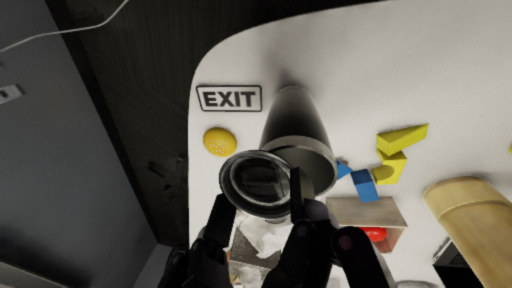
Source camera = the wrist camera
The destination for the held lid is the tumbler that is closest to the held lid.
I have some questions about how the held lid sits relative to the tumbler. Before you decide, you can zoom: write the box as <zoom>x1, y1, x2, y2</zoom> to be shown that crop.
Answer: <zoom>150, 60, 370, 280</zoom>
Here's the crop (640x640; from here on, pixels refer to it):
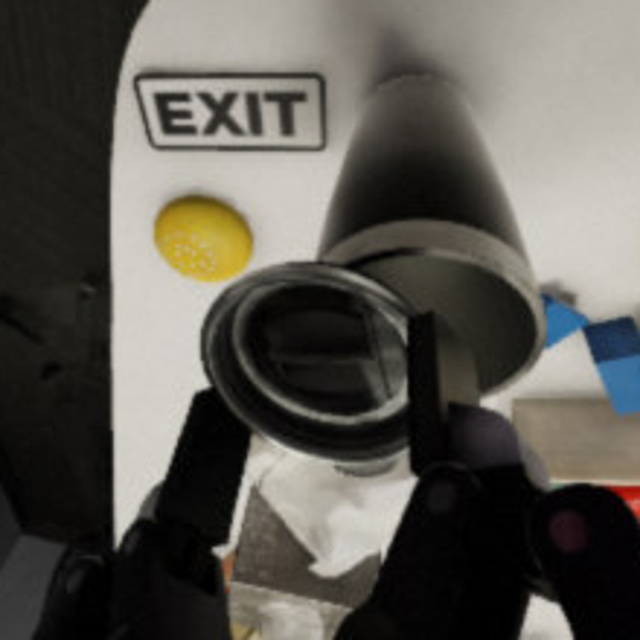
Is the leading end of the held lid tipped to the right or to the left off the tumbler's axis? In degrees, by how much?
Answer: right, 6°
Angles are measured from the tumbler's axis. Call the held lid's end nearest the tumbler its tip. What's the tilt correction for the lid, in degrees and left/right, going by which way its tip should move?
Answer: 6° left
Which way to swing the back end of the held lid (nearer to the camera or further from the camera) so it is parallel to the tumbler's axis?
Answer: further
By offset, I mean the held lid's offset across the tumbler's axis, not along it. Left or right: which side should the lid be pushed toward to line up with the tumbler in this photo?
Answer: right
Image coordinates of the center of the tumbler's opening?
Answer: (418,338)
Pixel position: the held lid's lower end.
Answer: (325,351)
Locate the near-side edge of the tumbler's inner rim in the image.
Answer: (432,255)
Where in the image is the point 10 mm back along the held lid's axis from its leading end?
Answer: (317,375)
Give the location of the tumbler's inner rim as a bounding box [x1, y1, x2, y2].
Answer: [312, 256, 536, 401]
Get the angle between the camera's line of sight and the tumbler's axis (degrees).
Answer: 50°
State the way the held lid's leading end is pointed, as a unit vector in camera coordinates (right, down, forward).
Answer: [0.27, -0.47, 0.84]
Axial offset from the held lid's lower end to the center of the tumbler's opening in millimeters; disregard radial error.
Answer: 7.2 mm
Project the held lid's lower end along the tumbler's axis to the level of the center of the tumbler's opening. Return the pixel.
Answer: (328,332)
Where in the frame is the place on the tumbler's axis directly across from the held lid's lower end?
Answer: (419,358)
